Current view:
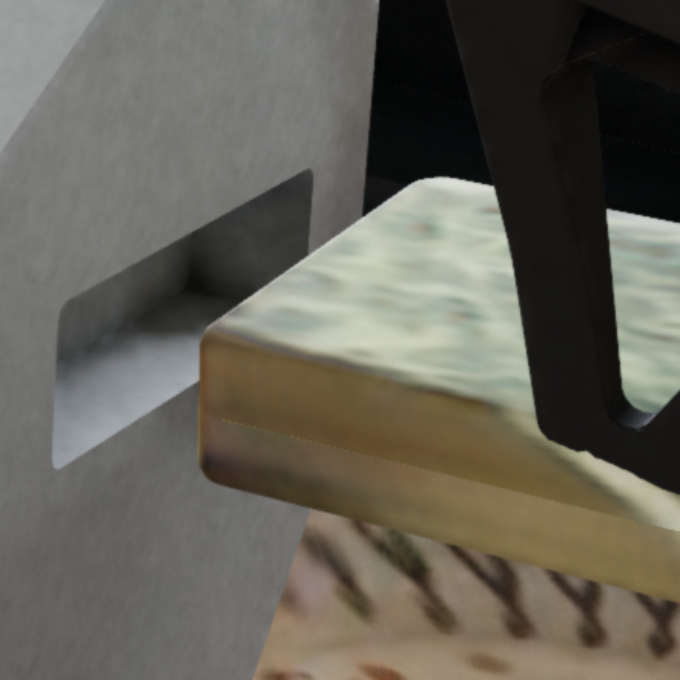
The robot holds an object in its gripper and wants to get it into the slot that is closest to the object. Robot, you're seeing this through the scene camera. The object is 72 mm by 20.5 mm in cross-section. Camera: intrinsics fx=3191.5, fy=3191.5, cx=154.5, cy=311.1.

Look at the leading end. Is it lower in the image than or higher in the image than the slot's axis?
higher
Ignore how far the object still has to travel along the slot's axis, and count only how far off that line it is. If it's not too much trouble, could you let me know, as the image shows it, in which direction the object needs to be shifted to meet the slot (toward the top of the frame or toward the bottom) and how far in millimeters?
Toward the bottom of the frame, 3.1 mm
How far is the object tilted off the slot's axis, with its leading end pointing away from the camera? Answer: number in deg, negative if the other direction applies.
1
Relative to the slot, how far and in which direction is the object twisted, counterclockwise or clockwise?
It's twisted 3° counterclockwise.
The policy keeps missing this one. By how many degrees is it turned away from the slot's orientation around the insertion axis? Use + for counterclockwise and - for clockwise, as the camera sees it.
3°
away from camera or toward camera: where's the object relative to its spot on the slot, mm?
toward camera, 2.0 mm
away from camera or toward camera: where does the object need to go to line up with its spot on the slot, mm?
away from camera, 2.0 mm
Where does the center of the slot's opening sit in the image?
[190, 310]
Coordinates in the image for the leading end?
[309, 315]
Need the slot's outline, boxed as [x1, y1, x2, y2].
[51, 164, 314, 474]
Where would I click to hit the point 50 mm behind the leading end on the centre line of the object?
[652, 392]
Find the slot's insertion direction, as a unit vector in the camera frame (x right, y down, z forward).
[-0.88, -0.21, 0.44]
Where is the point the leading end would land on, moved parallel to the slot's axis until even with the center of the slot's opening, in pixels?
[189, 287]
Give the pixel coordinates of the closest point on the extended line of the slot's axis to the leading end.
[309, 338]
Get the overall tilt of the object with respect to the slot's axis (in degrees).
1°
